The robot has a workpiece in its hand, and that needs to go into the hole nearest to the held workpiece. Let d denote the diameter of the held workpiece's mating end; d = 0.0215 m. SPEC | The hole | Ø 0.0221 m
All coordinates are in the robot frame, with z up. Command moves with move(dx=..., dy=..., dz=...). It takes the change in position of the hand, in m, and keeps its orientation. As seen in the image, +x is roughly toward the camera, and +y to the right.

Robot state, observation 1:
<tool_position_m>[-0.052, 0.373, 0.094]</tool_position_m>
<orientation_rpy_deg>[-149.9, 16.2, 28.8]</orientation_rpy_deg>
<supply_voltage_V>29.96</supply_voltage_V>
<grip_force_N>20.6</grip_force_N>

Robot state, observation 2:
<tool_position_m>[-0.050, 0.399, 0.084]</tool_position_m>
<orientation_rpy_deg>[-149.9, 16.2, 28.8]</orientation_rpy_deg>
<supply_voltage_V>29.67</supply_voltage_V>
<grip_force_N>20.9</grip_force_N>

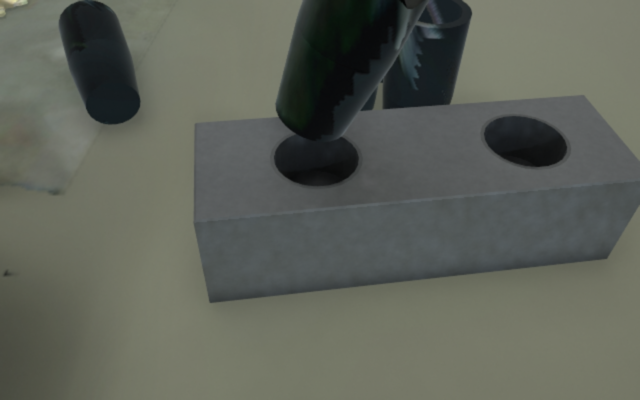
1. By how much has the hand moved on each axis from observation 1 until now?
[0.002, 0.026, -0.010]
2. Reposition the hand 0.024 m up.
move(dx=0.000, dy=0.000, dz=0.024)
